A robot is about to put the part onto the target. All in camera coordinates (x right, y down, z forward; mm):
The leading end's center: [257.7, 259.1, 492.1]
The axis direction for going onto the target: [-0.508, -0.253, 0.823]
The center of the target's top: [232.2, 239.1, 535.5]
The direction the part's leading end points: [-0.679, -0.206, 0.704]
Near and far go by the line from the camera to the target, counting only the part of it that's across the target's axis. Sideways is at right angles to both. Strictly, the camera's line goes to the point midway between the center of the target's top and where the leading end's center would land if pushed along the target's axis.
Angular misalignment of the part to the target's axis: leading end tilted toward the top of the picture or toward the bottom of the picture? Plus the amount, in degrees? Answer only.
8.7 degrees down

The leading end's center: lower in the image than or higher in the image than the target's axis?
lower

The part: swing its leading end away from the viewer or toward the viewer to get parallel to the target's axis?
away
